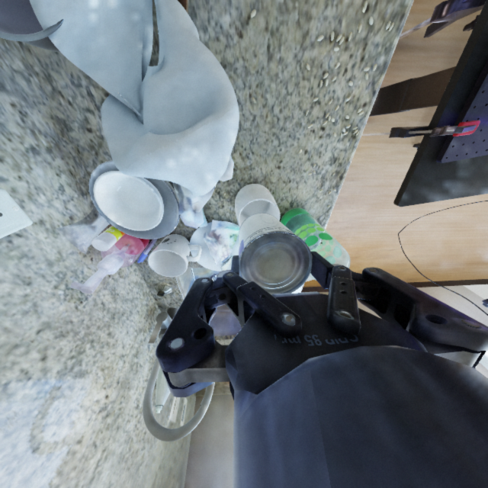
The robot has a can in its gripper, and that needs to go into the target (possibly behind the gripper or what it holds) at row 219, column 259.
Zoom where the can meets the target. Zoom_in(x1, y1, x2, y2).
zoom_in(160, 180, 340, 360)
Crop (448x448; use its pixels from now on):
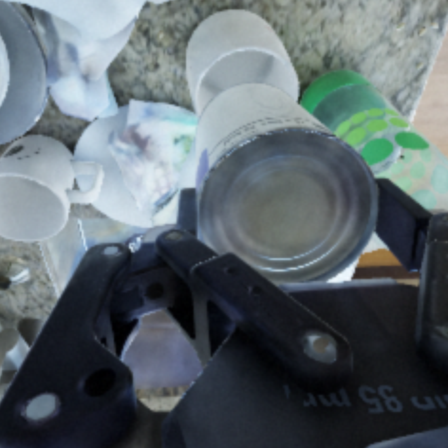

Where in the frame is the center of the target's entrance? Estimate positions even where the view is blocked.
(246, 98)

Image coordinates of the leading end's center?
(250, 137)

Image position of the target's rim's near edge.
(231, 52)

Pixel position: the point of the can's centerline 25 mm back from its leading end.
(255, 148)

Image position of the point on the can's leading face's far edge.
(266, 184)

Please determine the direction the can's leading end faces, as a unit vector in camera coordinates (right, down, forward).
[-0.03, -0.35, 0.94]

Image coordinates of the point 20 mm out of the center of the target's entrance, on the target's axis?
(250, 109)

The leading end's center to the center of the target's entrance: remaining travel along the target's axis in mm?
Unclear at this size: roughly 53 to 86 mm. A closer look would settle it.

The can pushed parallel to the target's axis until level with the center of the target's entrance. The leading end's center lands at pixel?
(237, 94)

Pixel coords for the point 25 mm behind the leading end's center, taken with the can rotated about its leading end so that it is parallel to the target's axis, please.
(257, 158)

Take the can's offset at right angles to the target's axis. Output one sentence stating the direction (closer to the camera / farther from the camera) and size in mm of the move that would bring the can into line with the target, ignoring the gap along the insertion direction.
Move it 6.2 mm farther from the camera.

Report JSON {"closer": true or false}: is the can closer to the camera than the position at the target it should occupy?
{"closer": true}

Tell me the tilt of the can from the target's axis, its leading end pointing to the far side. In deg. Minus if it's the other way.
15
